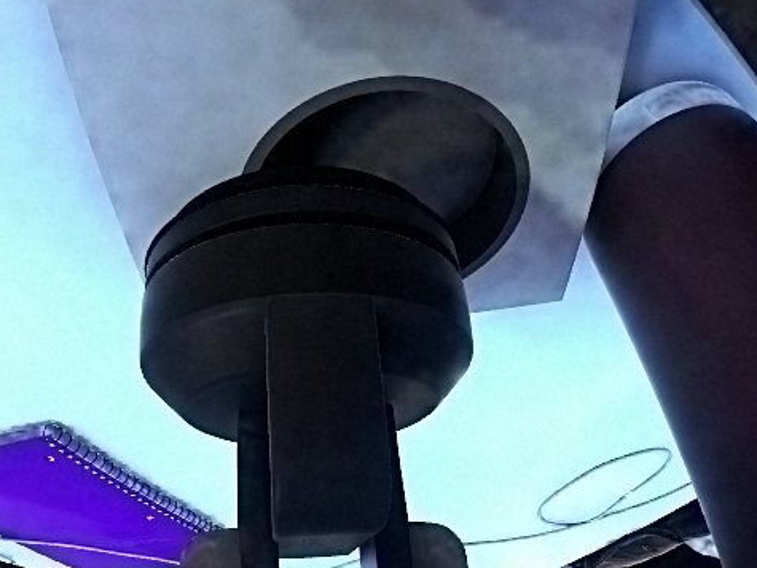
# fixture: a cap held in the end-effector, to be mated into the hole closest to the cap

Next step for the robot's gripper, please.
Swing the cap's back end 11° nearer to the camera, pivoting on its leading end. Shift the cap 25 mm to the right and 10 mm further from the camera. Then slide it straight in.
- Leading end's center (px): (301, 256)
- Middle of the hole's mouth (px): (387, 208)
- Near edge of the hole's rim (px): (377, 91)
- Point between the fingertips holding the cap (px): (312, 418)
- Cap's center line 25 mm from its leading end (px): (306, 345)
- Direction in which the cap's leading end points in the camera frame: [-0.09, -0.79, 0.61]
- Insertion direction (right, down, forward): [-0.09, -0.66, 0.75]
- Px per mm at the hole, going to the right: 3.4
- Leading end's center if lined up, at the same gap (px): (400, 269)
